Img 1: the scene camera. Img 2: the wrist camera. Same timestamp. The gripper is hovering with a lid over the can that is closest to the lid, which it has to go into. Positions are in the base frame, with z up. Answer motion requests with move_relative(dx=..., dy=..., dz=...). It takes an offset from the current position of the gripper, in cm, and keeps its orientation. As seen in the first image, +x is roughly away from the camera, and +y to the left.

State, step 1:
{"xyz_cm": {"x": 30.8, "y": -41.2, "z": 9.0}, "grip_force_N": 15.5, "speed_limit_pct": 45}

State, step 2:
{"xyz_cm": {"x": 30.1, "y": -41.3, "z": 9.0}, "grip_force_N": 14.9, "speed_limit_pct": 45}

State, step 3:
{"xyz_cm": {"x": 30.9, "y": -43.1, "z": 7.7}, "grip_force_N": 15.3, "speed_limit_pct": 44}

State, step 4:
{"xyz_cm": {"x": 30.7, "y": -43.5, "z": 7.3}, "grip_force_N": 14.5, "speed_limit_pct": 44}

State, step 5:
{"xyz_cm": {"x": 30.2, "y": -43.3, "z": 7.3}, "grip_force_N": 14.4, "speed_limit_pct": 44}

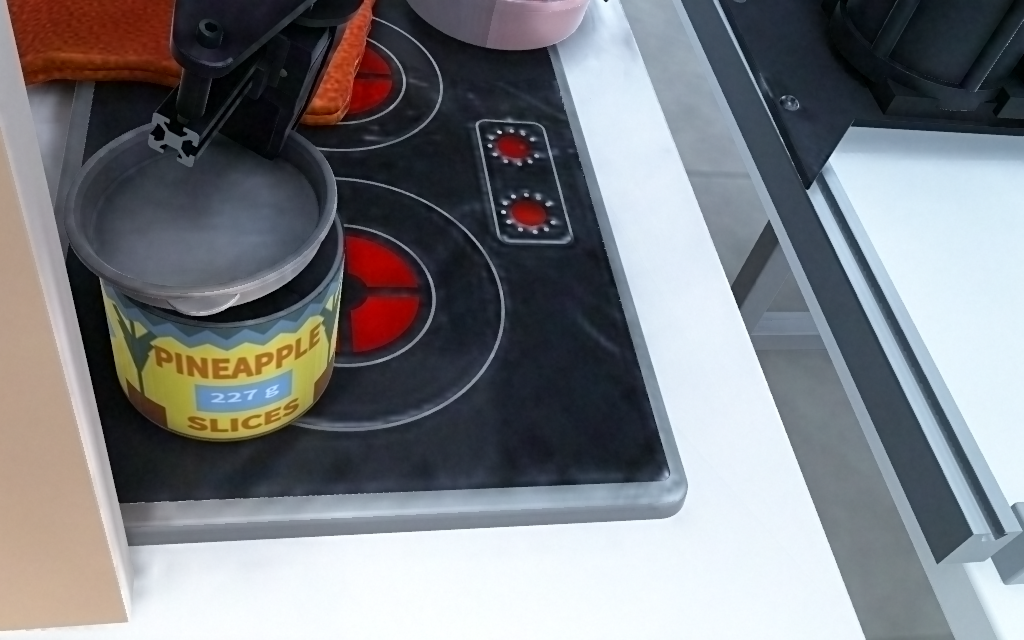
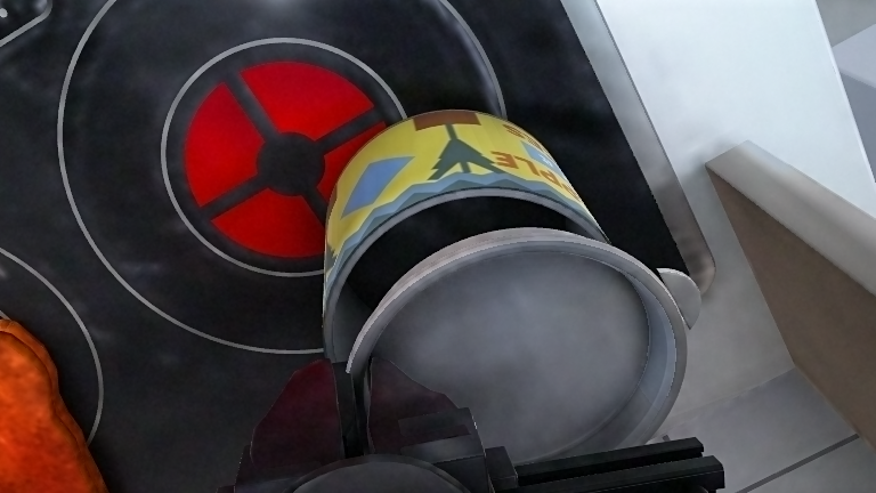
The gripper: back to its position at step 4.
move_relative(dx=0.5, dy=-0.2, dz=0.0)

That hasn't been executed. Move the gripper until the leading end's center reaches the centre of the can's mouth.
move_relative(dx=0.4, dy=-0.3, dz=-0.7)
